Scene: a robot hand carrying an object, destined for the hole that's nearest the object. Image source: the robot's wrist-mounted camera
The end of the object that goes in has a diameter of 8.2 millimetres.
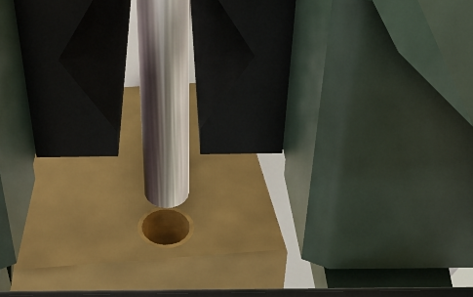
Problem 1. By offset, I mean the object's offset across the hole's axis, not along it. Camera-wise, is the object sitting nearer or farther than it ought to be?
nearer

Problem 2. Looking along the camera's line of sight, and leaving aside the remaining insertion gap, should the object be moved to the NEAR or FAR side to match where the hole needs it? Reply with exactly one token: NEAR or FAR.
FAR

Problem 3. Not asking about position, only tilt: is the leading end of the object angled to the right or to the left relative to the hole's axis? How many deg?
Right, 0.5 deg

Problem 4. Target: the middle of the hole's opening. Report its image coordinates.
(165, 226)

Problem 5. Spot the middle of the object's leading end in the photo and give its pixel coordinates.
(166, 193)

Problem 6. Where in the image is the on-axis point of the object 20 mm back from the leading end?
(164, 105)

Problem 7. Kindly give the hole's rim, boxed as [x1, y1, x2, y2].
[141, 209, 190, 245]

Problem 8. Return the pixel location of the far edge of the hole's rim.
(165, 209)

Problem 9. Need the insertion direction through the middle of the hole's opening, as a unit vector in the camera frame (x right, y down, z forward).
[0.01, 0.86, 0.51]

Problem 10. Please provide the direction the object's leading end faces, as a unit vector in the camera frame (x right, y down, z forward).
[0.02, 0.86, 0.51]

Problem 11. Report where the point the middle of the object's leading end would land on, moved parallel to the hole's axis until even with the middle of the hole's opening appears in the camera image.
(167, 238)

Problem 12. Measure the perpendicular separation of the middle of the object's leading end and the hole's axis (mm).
3.2 mm
